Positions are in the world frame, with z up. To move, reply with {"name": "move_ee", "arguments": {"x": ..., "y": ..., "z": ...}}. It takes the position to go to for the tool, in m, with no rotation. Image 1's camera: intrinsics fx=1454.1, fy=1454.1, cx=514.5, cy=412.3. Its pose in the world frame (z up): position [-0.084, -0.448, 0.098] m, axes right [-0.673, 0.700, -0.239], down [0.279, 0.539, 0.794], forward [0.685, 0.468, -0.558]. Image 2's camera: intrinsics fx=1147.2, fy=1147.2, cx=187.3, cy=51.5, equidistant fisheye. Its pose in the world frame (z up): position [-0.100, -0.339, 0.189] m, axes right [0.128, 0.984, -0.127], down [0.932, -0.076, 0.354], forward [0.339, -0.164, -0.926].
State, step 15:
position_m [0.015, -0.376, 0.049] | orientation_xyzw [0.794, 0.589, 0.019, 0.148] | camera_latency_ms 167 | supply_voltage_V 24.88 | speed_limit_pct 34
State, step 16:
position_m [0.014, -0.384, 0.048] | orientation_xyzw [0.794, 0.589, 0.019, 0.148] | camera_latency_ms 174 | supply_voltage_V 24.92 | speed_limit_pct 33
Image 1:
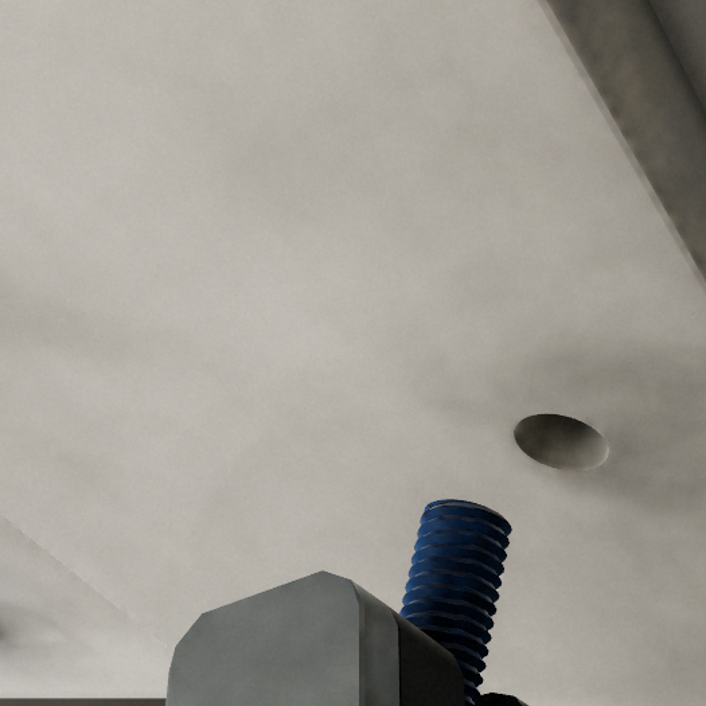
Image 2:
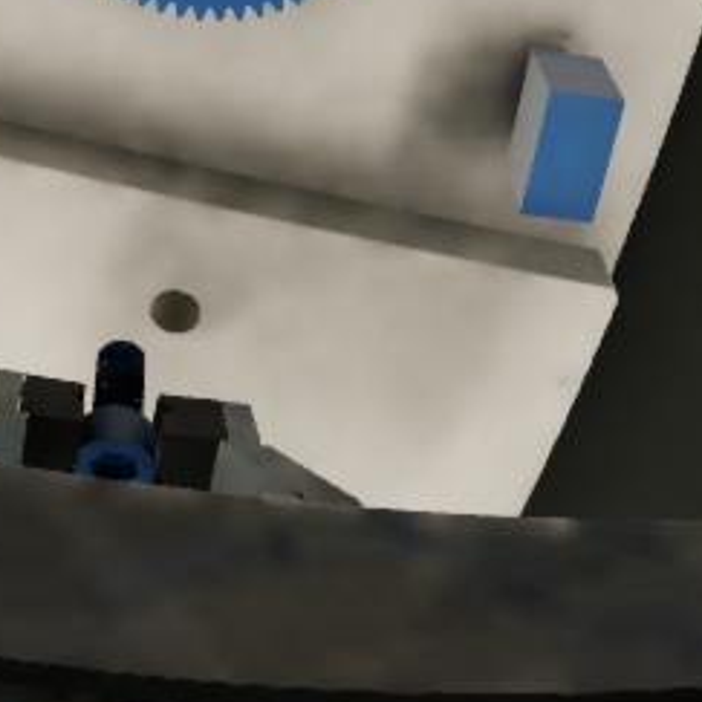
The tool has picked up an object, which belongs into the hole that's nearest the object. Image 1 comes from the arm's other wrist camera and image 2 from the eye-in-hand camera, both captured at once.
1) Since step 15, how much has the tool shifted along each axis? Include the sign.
[-0.001, -0.008, -0.001]
